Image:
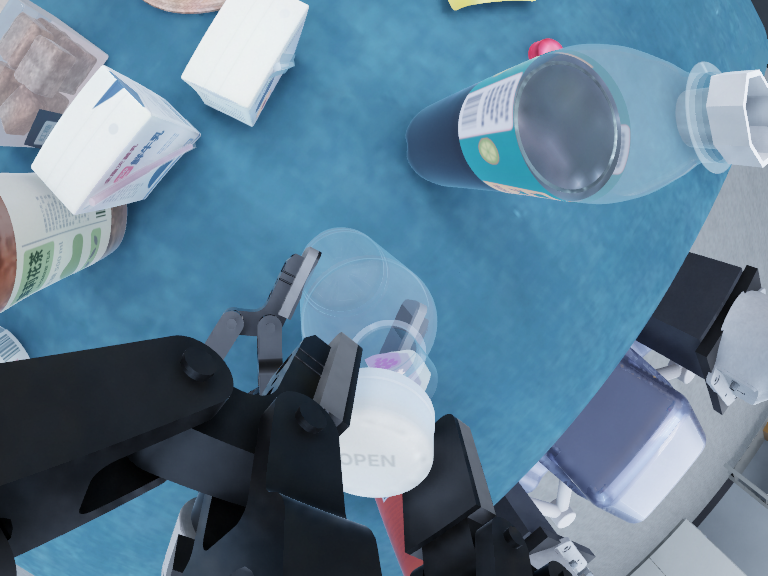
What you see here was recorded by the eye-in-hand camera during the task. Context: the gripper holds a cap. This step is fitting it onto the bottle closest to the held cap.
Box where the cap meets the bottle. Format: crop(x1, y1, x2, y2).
crop(220, 240, 470, 490)
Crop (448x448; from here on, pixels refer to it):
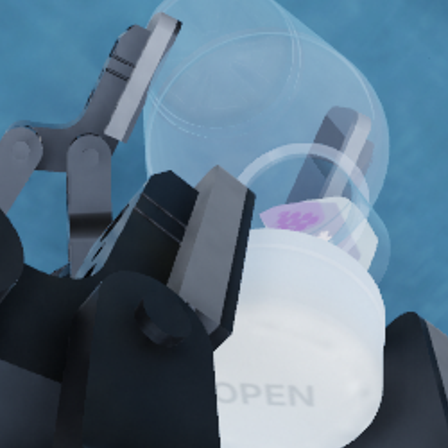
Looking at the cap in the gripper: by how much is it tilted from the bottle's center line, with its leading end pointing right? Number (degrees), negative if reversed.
19
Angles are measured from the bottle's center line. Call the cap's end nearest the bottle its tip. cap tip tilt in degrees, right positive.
19
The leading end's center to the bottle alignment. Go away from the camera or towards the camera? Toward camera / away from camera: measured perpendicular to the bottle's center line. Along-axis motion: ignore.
Away
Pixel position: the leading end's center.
(277, 316)
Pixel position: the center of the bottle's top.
(300, 215)
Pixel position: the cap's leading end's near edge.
(237, 230)
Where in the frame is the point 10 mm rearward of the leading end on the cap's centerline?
(268, 360)
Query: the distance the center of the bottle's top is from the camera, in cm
14.3 cm
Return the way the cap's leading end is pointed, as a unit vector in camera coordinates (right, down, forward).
[0.10, -0.36, 0.93]
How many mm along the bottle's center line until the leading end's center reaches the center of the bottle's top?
35.4 mm
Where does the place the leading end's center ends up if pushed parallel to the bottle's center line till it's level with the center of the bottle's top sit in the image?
(241, 216)
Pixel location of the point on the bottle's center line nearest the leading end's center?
(351, 312)
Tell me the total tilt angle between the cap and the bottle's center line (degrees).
19
